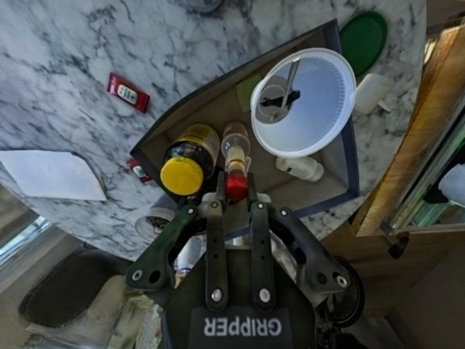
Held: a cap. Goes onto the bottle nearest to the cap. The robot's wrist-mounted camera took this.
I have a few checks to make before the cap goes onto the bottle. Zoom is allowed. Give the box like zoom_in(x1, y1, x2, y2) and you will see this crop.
zoom_in(180, 120, 280, 220)
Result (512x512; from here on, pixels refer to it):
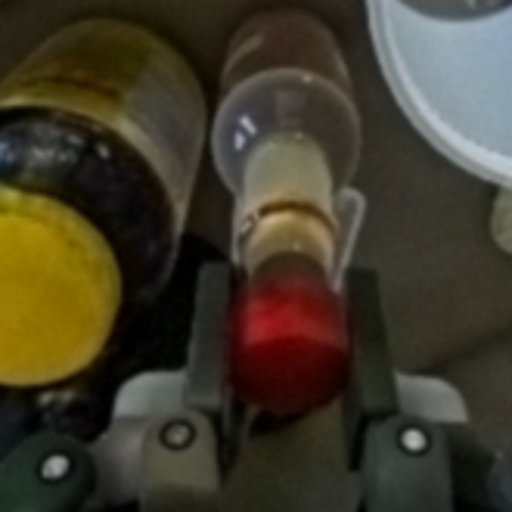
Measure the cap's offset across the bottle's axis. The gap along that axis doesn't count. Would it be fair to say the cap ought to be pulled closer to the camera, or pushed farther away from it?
pushed
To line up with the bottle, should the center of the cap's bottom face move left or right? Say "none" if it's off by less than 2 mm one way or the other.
none
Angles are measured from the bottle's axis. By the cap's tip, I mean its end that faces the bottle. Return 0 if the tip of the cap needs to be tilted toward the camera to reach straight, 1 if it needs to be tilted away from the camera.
1
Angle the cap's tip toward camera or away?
away
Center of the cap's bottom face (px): x=289, y=320
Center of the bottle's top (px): x=288, y=284
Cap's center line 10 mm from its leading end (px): x=289, y=358
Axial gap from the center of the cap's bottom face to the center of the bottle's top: 20.9 mm
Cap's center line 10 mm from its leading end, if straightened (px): x=289, y=350
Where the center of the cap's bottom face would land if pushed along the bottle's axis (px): x=287, y=267
